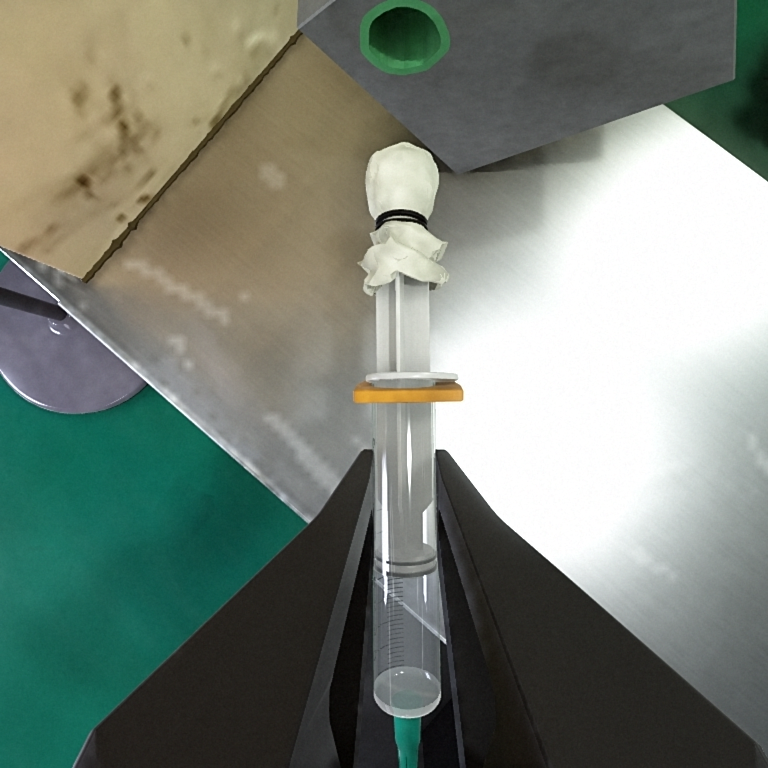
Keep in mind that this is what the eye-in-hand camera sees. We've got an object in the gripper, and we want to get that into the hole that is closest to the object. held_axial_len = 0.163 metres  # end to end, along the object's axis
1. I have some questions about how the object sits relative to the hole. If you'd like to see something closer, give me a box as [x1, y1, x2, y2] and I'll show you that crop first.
[200, 0, 670, 470]
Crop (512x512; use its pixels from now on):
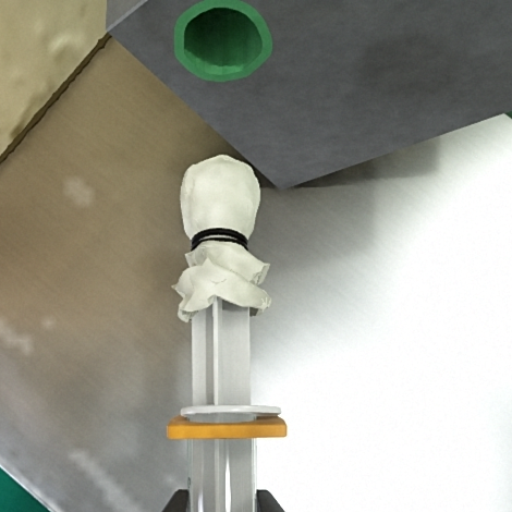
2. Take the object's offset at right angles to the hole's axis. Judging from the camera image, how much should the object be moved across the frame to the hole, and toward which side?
0.8 mm toward the left
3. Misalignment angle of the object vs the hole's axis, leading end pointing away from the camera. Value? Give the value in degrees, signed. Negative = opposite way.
+1
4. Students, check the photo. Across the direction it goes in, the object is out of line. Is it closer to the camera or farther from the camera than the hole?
Closer
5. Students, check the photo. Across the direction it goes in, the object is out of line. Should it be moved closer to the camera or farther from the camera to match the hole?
Farther
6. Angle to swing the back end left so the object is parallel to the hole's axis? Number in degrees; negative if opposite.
+3
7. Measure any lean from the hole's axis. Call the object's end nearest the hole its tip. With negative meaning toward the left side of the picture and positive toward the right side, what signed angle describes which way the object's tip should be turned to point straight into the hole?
+3°
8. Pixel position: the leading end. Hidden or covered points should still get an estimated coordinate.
(220, 167)
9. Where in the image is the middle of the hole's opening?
(222, 44)
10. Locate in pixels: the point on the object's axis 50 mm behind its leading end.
(222, 371)
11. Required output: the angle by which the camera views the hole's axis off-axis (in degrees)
48°
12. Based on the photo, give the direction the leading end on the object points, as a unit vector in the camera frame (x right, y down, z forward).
[-0.01, -1.00, 0.07]
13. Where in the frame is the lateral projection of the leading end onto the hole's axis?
(216, 177)
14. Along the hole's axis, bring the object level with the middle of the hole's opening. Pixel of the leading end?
(226, 28)
